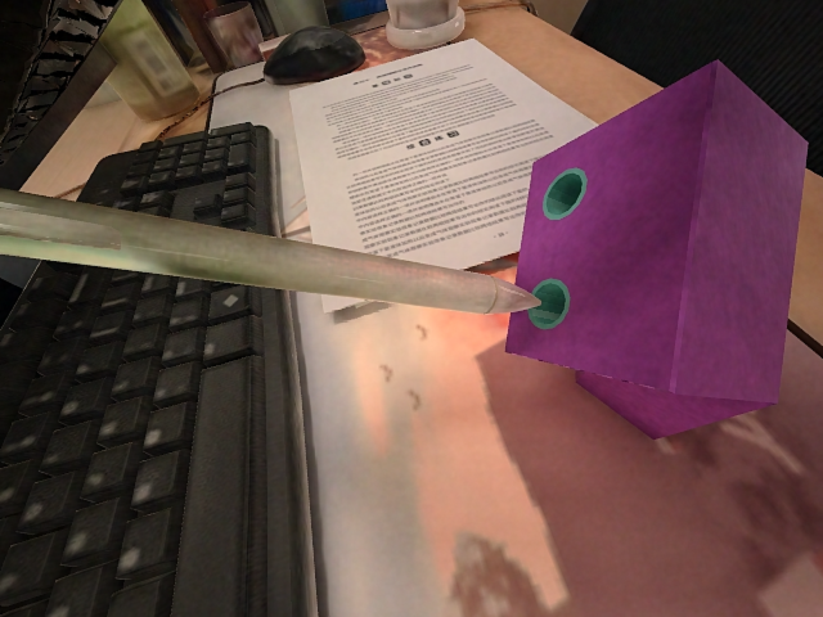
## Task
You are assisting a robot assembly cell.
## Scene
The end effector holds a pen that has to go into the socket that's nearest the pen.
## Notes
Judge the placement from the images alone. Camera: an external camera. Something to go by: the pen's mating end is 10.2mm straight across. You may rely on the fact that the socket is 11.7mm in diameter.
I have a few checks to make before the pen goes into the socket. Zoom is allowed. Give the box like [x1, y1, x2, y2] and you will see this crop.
[430, 190, 620, 380]
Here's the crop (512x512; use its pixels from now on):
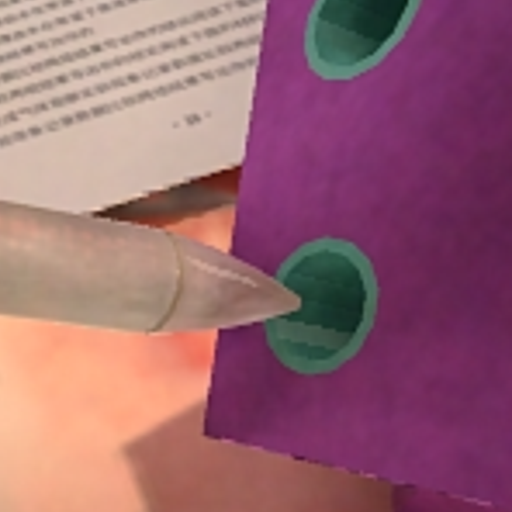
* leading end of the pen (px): (296, 303)
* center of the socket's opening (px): (316, 305)
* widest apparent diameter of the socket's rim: 113 px
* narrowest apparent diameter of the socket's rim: 88 px
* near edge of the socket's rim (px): (363, 316)
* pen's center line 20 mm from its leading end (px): (127, 277)
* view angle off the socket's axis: 44°
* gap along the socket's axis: 0.0026 m
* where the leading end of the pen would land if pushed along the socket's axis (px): (315, 307)
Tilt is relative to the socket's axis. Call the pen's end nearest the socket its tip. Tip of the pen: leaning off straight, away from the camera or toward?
Toward
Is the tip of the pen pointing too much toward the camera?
Yes
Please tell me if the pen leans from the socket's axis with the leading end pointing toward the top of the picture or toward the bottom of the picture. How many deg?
up, 3°
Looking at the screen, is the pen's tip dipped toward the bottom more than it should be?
No
